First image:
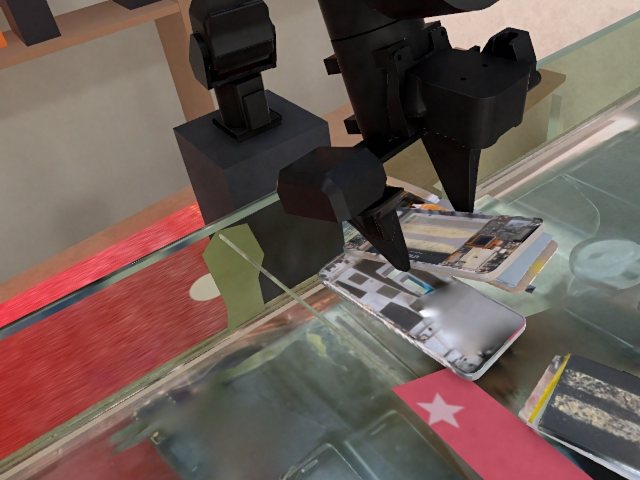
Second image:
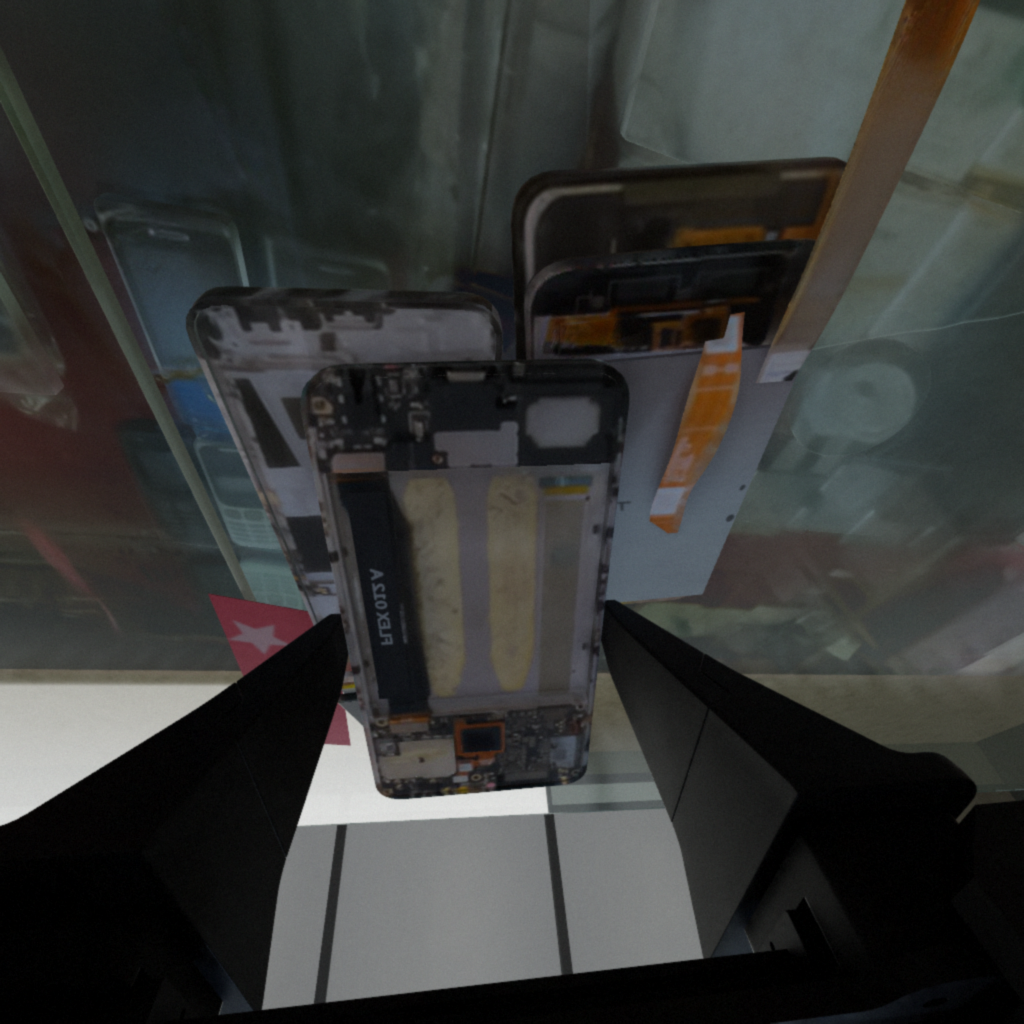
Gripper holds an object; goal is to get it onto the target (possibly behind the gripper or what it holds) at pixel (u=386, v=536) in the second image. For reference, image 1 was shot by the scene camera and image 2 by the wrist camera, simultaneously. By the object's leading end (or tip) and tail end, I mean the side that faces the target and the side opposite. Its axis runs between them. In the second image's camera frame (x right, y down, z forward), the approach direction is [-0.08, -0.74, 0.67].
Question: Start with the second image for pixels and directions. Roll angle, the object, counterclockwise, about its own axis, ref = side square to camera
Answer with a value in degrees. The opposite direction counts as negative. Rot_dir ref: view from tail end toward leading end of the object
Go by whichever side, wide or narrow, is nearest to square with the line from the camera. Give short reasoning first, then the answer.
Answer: Across its leading end, its midline runs from [349, 625] to [598, 610]
Square to the camera, that would run from [349, 626] to [598, 609]
So it's rolled about 0°
Answer: 0
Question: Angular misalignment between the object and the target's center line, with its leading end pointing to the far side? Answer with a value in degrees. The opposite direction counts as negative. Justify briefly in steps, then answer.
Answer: If it were straight, the object would be seen about 60° from end-on
It's seen about 40° from end-on
Its tail end leans 60 - 40 = 20° to the near side, so its leading end points to the far side
Answer: 20
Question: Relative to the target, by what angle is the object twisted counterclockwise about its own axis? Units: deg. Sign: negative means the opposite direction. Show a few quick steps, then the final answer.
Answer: Across its leading end, its midline runs from [349, 625] to [598, 610]
Matched to the target, that would run from [348, 621] to [597, 614]
So it's rolled about 2° counterclockwise
Answer: 2
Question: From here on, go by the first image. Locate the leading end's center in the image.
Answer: [435, 242]
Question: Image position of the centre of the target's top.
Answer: [413, 294]
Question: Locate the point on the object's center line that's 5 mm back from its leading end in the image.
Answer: [433, 236]
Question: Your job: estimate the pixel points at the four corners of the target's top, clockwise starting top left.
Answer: [311, 273], [370, 231], [533, 318], [473, 380]
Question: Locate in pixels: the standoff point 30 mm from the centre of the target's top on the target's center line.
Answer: [412, 264]
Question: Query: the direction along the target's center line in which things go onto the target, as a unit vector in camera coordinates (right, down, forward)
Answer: [0.13, 0.77, 0.63]
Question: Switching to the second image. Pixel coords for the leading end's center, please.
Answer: [476, 617]
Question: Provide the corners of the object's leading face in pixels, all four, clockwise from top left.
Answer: [296, 362], [625, 357], [581, 766], [381, 784]
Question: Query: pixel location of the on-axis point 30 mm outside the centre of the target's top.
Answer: [376, 620]
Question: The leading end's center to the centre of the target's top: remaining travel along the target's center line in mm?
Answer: 31.2 mm
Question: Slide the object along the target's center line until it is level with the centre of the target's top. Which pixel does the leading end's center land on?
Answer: [473, 531]
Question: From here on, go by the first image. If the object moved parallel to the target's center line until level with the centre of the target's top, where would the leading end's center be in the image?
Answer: [435, 273]
